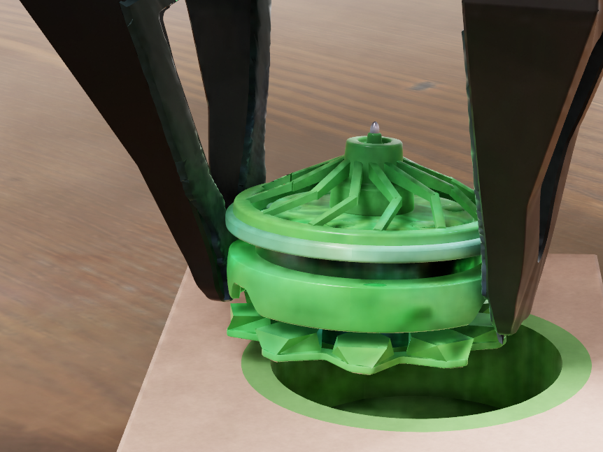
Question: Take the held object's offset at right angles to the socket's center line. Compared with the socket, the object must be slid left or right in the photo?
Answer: Right

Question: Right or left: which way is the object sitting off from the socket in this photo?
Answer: left

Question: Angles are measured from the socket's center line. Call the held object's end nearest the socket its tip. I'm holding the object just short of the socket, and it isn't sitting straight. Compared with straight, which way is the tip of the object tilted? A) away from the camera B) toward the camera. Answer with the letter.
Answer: B

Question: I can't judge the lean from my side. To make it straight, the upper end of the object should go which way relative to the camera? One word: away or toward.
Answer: toward

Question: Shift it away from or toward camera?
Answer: Toward

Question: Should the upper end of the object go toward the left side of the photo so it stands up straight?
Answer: Yes

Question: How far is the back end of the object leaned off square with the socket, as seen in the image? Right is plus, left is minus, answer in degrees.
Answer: 2°
